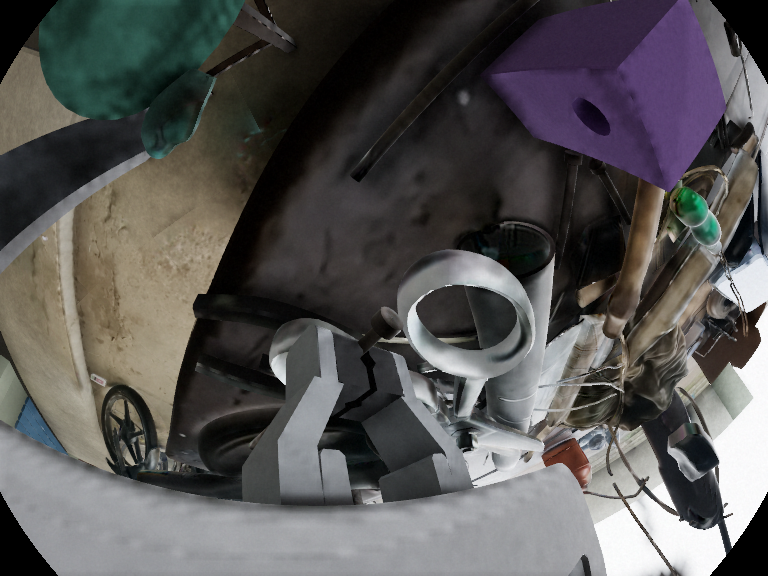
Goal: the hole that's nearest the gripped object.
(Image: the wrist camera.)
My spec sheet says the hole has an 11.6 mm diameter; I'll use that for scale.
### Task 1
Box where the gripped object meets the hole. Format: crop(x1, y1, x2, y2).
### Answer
crop(260, 20, 700, 460)
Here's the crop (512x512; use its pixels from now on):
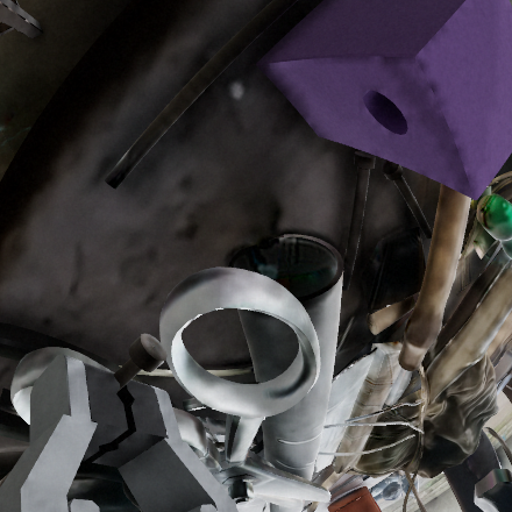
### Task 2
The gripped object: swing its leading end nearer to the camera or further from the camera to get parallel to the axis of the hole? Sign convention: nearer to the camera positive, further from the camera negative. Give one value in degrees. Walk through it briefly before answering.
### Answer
Leading end at [154, 346]
10 mm back along its center line: [126, 373]
If it were straight, that would be at [126, 373]
The difference has a component of 0.4 px further from the camera
At about 2.3 px/mm, that's 0.4 / 2.3 = 0.2 mm
Its tail end leans asin(0.2 / 10) = 1° that way, so its leading end points nearer to the camera
Answer: -1
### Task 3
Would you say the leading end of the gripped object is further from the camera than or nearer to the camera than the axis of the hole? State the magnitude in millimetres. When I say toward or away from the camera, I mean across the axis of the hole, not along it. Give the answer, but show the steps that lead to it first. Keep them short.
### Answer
Leading end at [154, 346], hole at [384, 112]
Gap along the axis ≈ 70.9 mm
Pushed straight in, it lands at [386, 109]
Its miss has a component of 3.9 px nearer to the camera
Scale that way ≈ 2.09 px/mm
Offset = 3.9 / 2.09 = 1.9 mm
Answer: 1.9 mm nearer
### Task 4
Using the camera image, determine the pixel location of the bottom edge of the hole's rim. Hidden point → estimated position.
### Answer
[405, 133]
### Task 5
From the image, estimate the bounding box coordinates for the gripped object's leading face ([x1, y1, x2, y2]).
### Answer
[140, 333, 167, 361]
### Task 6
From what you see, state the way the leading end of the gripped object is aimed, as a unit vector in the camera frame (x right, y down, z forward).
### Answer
[0.63, -0.66, -0.41]
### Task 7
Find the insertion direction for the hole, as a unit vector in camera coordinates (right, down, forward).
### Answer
[0.64, -0.66, -0.39]
